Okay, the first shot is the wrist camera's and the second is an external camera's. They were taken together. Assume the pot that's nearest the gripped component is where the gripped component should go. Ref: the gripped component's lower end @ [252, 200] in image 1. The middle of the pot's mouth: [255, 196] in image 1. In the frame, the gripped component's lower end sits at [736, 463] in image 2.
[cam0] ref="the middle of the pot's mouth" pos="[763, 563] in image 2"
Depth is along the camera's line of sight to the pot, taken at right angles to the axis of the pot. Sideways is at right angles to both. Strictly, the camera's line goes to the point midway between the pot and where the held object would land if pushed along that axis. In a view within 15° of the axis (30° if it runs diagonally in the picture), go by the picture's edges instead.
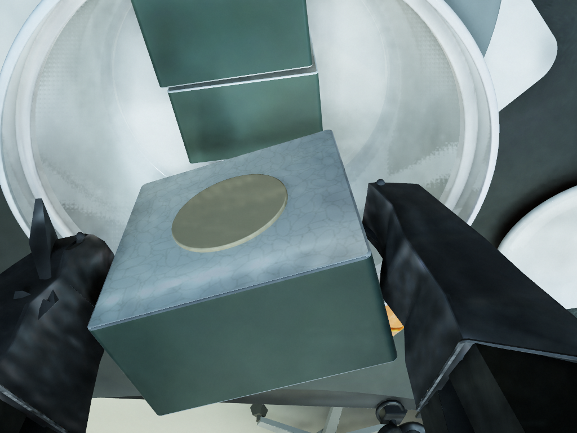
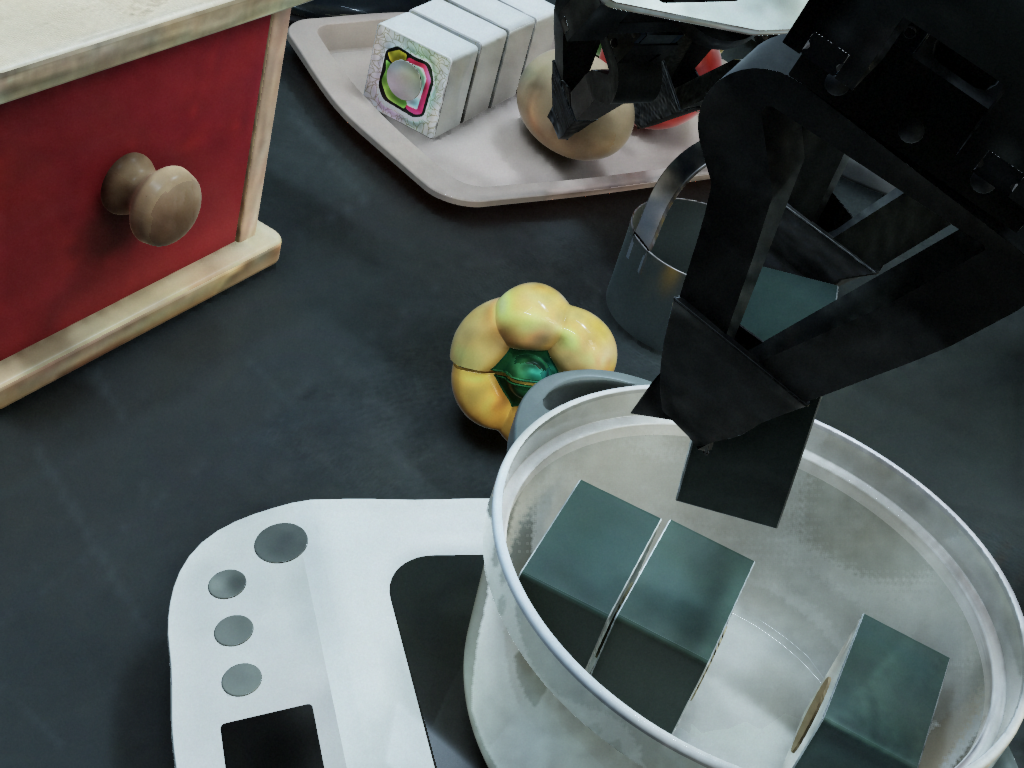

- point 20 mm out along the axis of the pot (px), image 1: [254, 255]
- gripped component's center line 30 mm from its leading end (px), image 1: [251, 314]
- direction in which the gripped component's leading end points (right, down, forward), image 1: [-0.06, -0.57, 0.82]
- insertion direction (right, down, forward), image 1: [-0.05, -0.65, 0.76]
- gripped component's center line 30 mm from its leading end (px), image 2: [774, 339]
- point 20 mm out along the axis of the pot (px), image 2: [798, 493]
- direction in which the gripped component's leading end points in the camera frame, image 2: [-0.16, 0.82, 0.55]
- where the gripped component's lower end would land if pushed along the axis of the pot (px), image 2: [706, 529]
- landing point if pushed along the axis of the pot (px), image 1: [253, 148]
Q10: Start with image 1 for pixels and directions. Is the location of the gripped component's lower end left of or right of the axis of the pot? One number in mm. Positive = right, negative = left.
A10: -1
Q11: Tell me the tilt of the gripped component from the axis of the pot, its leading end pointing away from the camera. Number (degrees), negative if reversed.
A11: 6
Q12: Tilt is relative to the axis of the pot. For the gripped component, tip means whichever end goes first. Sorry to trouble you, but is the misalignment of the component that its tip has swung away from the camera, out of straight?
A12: Yes
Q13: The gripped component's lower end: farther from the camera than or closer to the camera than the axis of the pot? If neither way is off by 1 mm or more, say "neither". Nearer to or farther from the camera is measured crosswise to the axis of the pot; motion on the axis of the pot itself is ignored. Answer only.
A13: closer
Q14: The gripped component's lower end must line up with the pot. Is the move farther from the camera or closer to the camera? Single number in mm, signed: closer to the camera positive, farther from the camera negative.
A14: -14
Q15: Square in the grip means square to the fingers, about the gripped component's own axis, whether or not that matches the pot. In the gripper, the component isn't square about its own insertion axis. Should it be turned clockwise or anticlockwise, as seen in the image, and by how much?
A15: clockwise, 13°
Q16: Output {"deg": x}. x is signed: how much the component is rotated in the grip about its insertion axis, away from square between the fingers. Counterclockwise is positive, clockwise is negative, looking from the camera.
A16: {"deg": 13}
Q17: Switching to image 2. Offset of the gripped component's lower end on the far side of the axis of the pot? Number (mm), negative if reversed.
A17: 2
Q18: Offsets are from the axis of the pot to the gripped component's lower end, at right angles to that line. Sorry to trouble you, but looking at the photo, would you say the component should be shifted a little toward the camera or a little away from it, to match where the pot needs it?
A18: toward
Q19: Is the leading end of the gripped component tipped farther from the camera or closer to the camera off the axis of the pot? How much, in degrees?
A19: closer, 1 deg
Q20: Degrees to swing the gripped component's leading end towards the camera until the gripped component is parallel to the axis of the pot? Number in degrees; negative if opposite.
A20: -1
